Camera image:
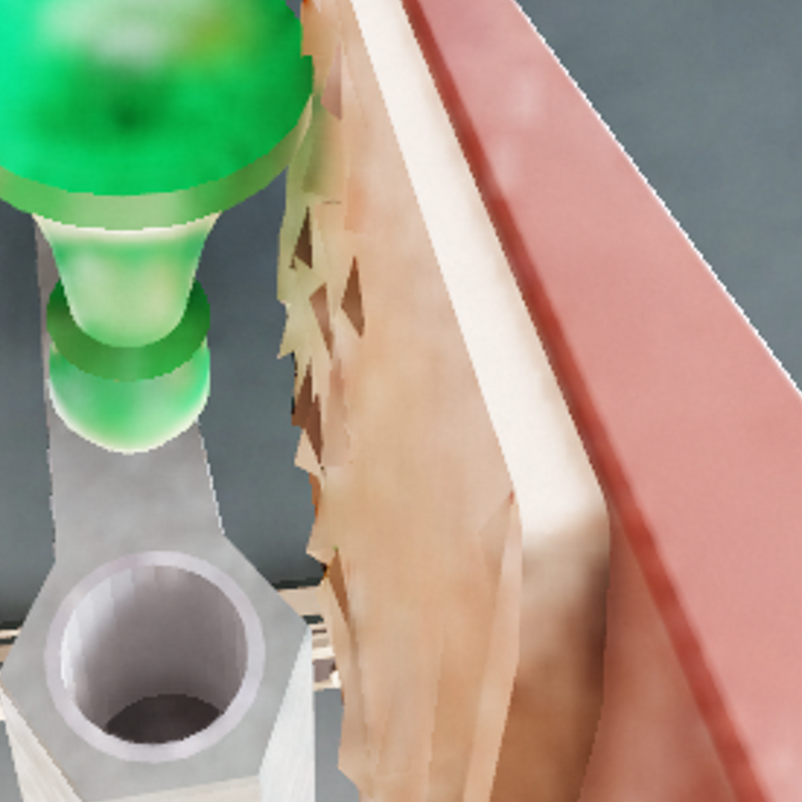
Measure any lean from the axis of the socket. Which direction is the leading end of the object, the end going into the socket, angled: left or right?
left
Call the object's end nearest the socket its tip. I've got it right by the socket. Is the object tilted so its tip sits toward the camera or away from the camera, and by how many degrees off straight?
Tip away from the camera, 4°
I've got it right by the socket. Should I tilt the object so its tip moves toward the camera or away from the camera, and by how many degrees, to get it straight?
Tip toward the camera, 4°
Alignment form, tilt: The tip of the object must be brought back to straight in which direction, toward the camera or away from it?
The tip must be brought back 4° toward the camera.
